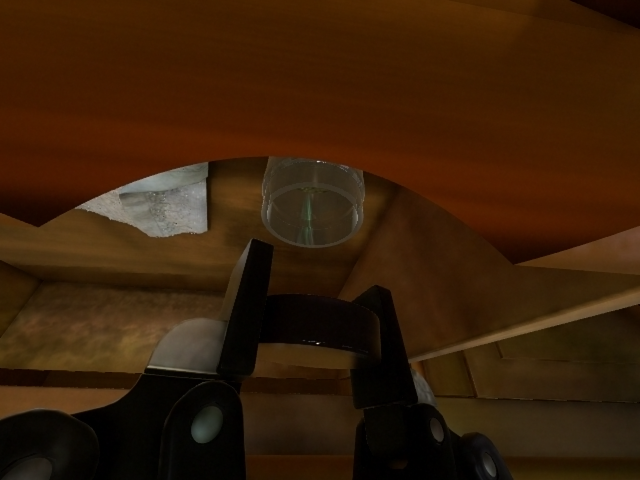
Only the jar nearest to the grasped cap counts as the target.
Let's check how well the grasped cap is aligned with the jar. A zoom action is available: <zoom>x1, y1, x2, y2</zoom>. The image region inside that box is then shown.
<zoom>140, 120, 410, 390</zoom>
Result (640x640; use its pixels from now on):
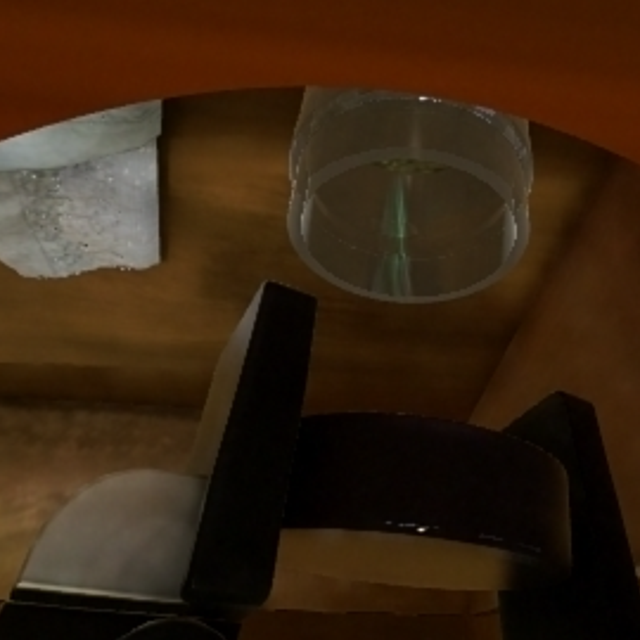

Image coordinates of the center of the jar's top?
(408, 240)

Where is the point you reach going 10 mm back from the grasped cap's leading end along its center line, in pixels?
(399, 548)

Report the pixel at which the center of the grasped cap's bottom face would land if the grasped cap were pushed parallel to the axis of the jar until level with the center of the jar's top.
(415, 279)

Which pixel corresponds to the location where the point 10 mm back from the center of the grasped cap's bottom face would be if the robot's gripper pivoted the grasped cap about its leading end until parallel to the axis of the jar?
(404, 548)

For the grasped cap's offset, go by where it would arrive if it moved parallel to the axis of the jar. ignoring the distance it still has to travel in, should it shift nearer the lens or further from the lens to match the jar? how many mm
nearer the lens, 10.8 mm

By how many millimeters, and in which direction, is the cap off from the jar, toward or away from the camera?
10.8 mm away from the camera

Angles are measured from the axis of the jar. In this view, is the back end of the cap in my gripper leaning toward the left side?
Yes

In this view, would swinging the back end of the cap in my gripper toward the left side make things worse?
Yes

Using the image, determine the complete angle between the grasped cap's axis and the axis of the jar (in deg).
4°
